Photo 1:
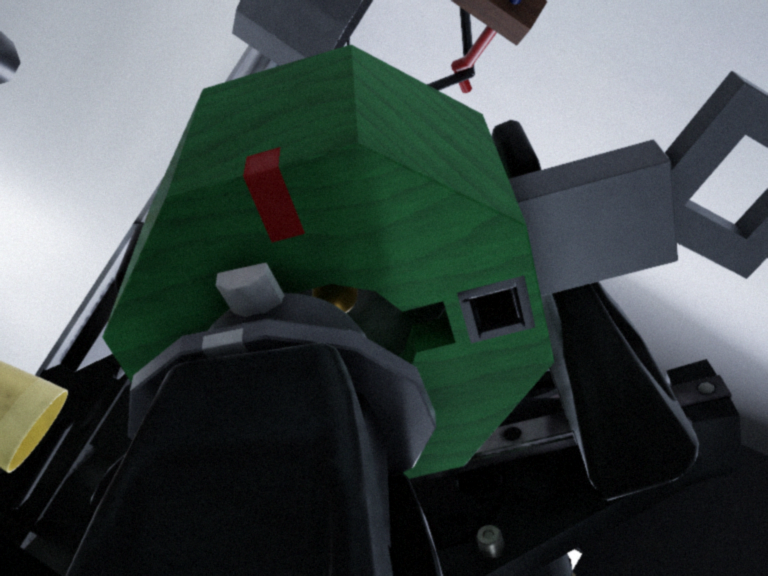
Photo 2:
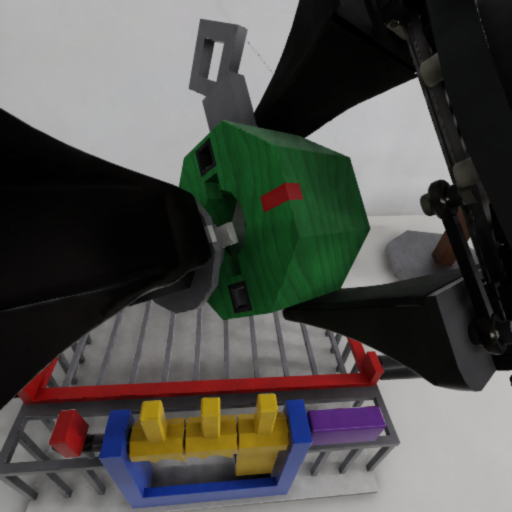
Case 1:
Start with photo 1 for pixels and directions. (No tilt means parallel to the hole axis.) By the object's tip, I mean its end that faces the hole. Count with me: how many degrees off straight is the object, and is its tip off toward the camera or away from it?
12.4 degrees, toward the camera.
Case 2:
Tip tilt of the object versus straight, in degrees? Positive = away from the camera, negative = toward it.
-12.4°
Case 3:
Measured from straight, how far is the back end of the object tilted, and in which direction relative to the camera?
12.4°, away from the camera
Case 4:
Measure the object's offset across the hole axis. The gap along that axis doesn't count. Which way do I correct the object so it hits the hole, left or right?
right
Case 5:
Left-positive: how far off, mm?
7.4 mm
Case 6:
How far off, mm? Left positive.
7.4 mm
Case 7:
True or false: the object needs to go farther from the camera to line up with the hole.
True
